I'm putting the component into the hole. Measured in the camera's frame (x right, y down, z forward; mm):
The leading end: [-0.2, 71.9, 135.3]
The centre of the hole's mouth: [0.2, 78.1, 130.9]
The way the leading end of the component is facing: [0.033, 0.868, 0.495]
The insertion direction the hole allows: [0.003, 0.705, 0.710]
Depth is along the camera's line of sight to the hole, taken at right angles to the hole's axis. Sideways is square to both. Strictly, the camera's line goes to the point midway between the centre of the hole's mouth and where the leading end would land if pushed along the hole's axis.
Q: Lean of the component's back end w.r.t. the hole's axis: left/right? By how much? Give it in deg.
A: Left, 2°
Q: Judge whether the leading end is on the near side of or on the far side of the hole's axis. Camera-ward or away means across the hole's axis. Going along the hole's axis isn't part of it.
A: Far side
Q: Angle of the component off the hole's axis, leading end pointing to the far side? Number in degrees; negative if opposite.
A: -16
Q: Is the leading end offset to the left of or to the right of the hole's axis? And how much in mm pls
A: 0 mm
